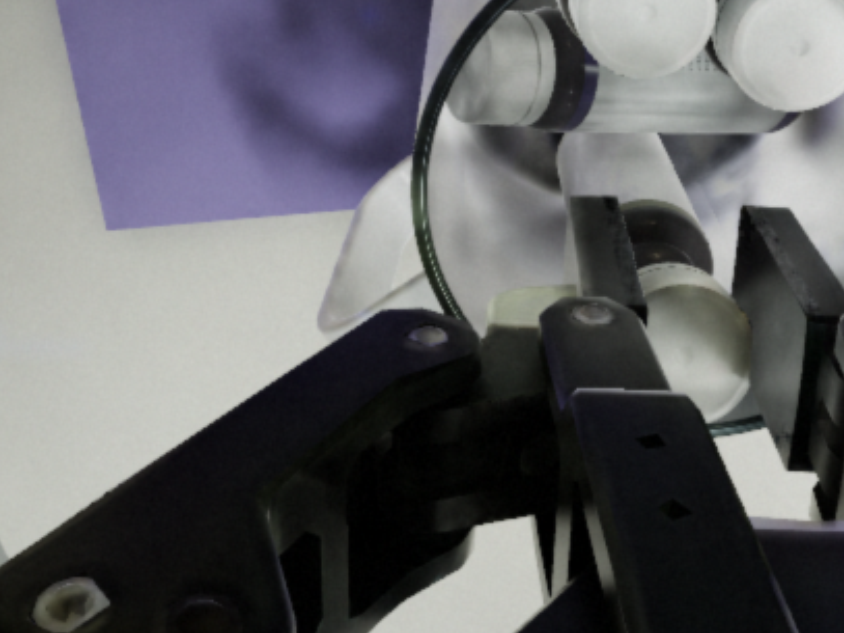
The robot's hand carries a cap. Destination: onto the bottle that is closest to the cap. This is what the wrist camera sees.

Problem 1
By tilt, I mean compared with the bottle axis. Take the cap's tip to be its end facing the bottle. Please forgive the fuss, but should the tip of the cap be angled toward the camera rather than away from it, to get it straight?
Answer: Yes
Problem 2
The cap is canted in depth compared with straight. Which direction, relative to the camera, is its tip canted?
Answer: Away from the camera
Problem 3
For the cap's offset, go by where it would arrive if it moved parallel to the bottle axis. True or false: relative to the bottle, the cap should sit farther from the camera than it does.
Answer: True
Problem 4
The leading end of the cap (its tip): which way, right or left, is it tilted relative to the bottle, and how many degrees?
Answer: Left, 4°
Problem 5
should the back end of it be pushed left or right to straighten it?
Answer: left
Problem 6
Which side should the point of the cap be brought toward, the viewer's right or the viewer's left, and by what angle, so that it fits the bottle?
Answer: The viewer's right, 4°
